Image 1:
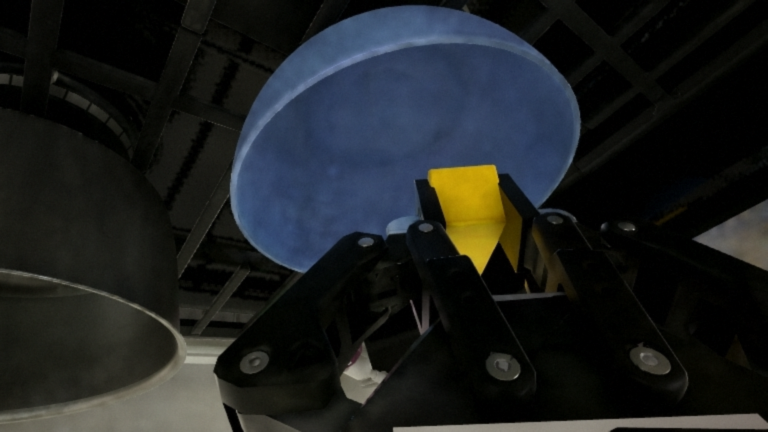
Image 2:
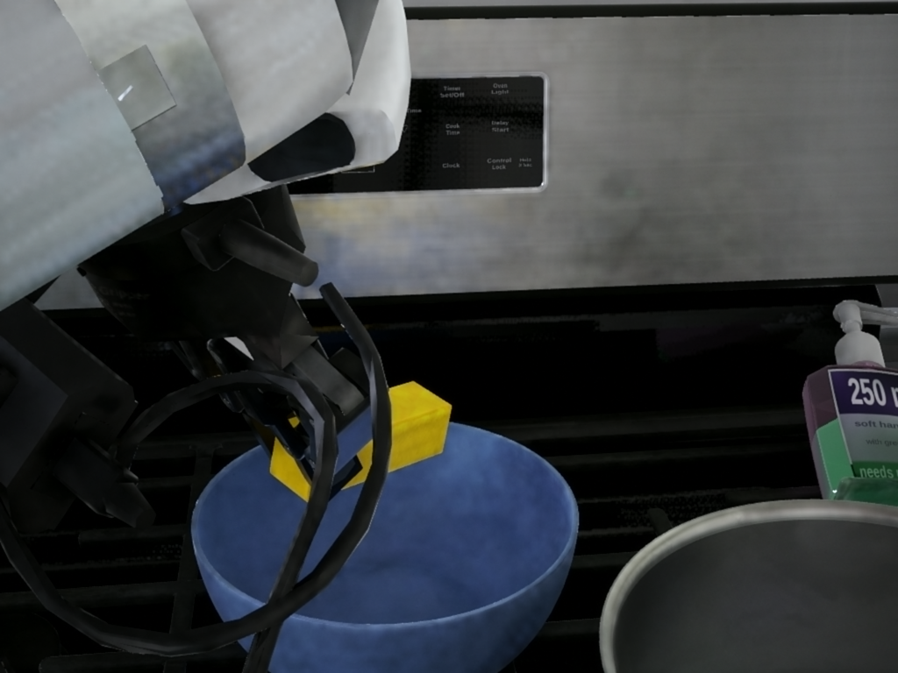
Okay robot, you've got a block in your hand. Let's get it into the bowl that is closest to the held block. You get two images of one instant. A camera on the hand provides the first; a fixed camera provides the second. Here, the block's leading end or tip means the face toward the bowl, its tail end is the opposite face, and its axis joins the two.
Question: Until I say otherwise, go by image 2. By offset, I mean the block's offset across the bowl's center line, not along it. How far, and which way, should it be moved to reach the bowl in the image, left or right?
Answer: 11.6 mm right

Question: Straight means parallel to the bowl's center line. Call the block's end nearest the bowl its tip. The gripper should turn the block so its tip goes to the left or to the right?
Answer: So the tip goes to the right.

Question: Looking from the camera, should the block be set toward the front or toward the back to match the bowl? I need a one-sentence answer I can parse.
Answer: It should be set toward the front.

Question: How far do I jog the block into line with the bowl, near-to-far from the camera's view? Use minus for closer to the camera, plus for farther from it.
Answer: -9.1 mm

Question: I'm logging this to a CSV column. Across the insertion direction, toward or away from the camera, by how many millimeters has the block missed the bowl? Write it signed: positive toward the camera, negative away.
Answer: -9.1
